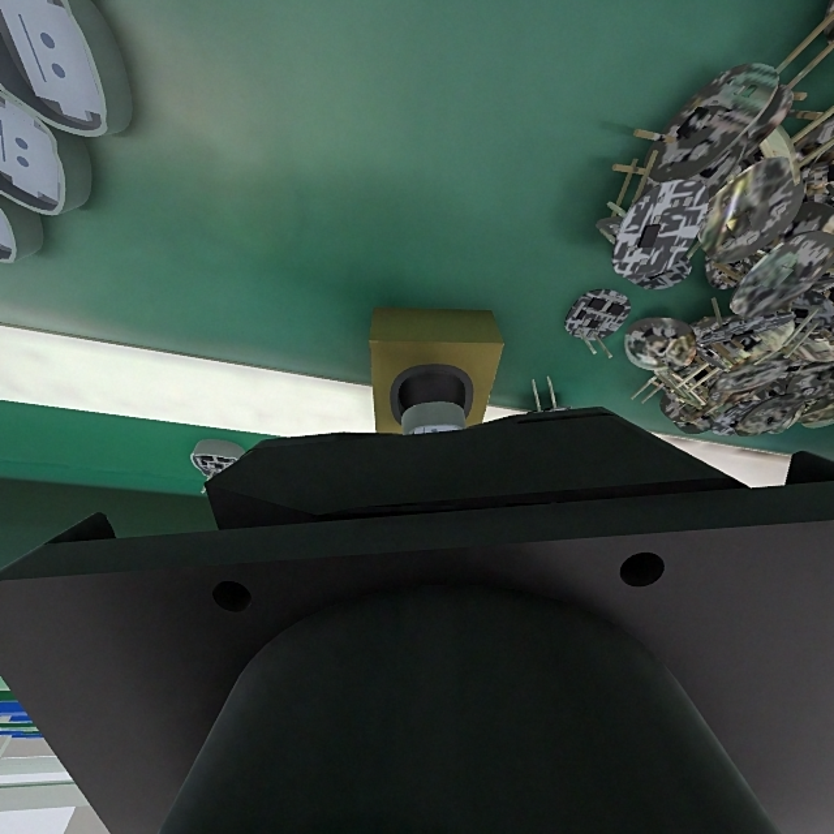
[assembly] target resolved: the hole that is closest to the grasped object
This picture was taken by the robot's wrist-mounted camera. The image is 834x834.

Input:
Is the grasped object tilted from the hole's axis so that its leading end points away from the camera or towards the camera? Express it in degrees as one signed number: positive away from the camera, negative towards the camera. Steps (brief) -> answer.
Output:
Leading end at (432, 418)
10 mm back along its center line: (434, 441)
If it were straight, that would be at (434, 437)
The difference has a component of 4.9 px away from the camera
At about 1.64 px/mm, that's 4.9 / 1.64 = 3.0 mm
Its back end leans asin(3.0 / 10) = 17° that way, so its leading end points towards the camera
=> -17

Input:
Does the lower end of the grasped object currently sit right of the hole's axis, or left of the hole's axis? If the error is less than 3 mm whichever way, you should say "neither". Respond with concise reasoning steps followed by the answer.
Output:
Leading end at (432, 418), hole at (431, 401)
Gap along the axis ≈ 9.7 mm
Pushed straight in, it lands at (431, 402)
Its miss has a component of 0.4 px left
Scale that way ≈ 2.33 px/mm
Offset = 0.4 / 2.33 = 0.2 mm
=> neither

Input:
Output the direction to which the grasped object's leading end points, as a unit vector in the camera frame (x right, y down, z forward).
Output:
[-0.06, -0.89, 0.45]

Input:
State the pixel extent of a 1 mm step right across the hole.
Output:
2.3
